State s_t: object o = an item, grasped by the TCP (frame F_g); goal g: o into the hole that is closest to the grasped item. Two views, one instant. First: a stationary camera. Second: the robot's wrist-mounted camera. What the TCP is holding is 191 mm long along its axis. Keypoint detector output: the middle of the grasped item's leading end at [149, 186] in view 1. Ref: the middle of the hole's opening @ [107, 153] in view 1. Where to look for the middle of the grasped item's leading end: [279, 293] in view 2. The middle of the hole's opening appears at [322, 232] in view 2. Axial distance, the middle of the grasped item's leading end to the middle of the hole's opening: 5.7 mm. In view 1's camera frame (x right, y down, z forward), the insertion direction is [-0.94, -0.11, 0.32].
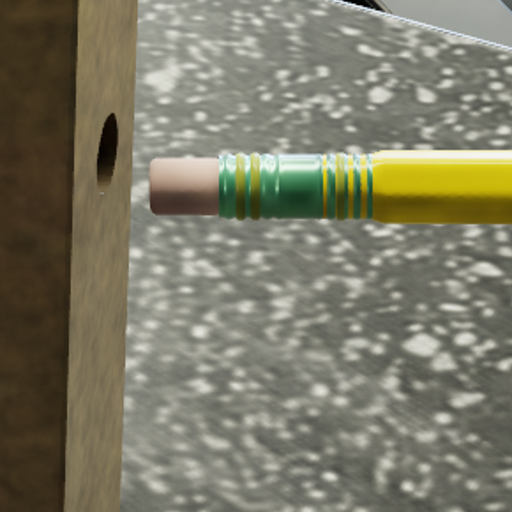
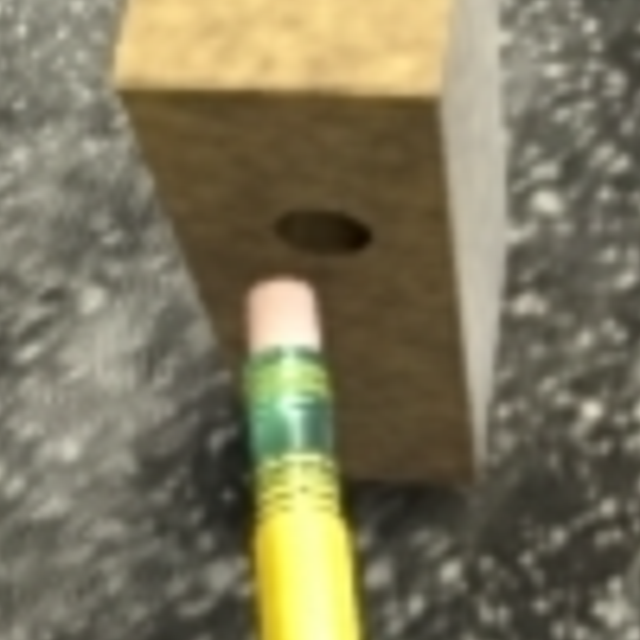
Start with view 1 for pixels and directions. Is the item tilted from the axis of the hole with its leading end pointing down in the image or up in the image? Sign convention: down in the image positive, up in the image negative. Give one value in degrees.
8

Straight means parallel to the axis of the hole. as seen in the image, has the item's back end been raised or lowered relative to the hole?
it's been raised.

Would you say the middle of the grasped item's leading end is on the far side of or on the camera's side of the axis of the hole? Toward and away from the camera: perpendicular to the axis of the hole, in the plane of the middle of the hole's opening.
Camera's side

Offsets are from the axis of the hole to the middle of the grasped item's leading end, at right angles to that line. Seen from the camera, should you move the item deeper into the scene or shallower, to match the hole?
Deeper

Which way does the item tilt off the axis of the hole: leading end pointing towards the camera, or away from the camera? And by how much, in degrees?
10° towards

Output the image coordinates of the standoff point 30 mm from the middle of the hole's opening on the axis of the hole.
[378, 189]

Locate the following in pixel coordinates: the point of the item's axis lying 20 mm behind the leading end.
[335, 186]

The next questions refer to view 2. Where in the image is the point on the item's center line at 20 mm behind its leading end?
[296, 487]

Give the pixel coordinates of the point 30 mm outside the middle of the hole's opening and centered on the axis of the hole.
[279, 534]

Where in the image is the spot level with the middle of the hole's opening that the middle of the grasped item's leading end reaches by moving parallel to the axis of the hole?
[287, 239]

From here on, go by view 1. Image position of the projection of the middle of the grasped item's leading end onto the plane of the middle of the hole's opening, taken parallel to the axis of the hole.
[98, 179]
